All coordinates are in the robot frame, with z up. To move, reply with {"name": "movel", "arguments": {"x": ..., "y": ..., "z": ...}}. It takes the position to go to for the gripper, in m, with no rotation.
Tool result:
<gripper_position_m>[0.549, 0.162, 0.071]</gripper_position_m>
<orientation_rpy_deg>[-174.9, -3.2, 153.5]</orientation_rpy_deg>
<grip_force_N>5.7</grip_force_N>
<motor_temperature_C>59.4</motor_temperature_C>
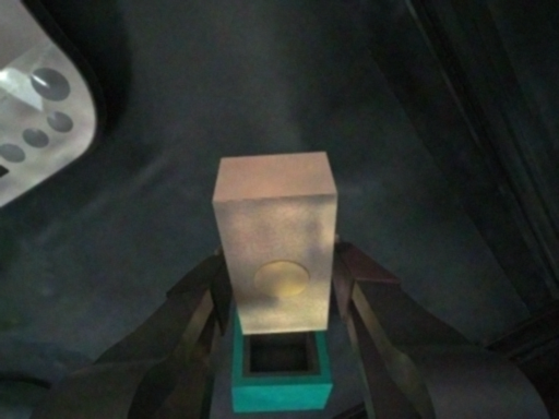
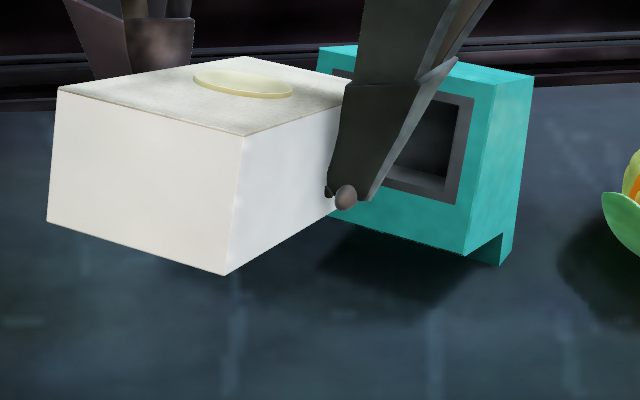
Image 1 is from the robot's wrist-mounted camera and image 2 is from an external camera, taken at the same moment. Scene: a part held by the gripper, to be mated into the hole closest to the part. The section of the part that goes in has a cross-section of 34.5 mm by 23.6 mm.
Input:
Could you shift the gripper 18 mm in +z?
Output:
{"name": "movel", "arguments": {"x": 0.549, "y": 0.162, "z": 0.089}}
